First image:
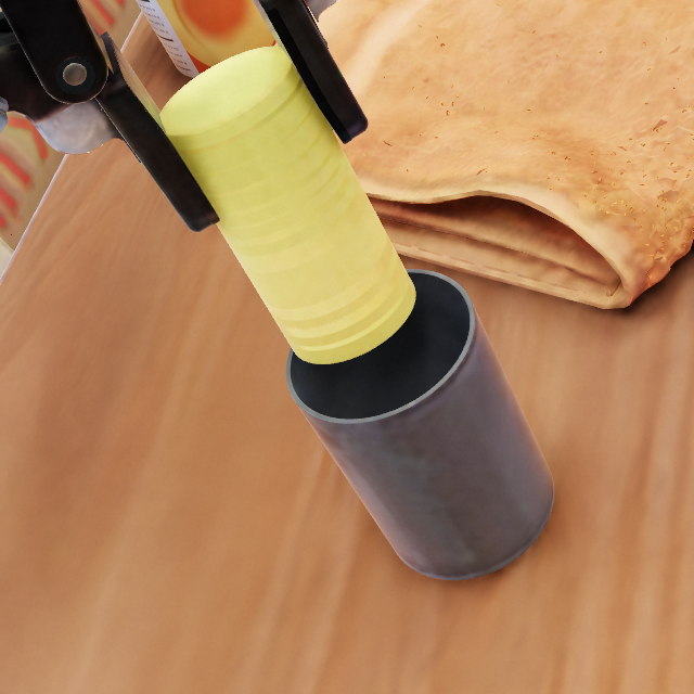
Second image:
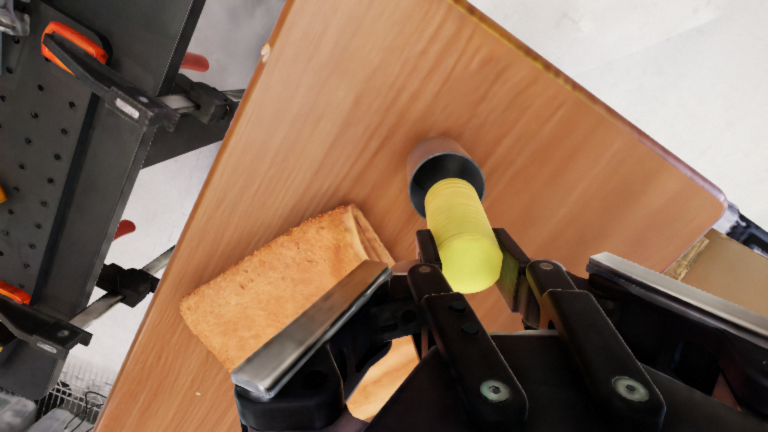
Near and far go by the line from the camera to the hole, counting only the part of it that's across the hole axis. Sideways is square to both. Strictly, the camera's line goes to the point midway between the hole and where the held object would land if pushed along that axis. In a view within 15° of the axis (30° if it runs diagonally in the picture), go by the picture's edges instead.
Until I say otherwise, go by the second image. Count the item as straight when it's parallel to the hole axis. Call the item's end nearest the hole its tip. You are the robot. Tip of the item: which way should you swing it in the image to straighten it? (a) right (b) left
b

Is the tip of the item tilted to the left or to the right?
The tip is tilted to the right.

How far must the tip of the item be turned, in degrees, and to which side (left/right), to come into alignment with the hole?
3.5 degrees, left

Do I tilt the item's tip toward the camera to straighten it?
No.

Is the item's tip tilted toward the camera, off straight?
Yes.

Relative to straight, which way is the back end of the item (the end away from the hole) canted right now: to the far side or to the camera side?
Far side

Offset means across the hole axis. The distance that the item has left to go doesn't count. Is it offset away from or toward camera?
Away

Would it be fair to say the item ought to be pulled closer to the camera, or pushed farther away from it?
pulled
